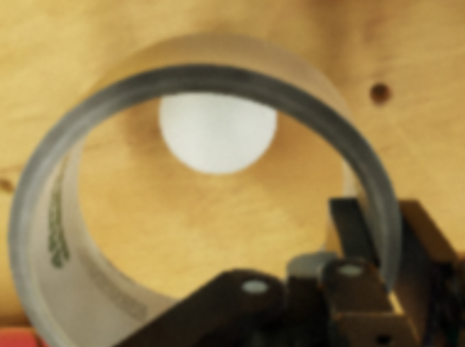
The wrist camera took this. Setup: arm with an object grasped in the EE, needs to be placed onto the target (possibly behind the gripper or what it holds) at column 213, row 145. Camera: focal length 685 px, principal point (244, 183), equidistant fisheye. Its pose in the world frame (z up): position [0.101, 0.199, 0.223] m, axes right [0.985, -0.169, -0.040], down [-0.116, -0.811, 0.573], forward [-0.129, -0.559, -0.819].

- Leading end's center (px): (207, 184)
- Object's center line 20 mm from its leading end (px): (203, 210)
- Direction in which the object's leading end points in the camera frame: [0.00, -0.35, 0.94]
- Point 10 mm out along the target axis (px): (211, 162)
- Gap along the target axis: 20.9 mm
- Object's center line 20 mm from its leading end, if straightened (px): (201, 227)
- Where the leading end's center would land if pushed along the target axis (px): (213, 146)
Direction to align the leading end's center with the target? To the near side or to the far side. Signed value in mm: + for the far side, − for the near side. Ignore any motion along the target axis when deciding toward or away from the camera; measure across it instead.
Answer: -0.3
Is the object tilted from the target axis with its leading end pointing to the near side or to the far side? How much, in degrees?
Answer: 15° to the far side
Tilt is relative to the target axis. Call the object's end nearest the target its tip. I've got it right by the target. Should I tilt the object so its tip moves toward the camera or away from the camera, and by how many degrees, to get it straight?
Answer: Tip toward the camera, 15°
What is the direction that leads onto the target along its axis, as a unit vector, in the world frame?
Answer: [0.00, 0.00, -1.00]
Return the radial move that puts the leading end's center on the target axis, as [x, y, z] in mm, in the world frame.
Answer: [0.2, 0.2, 0.0]
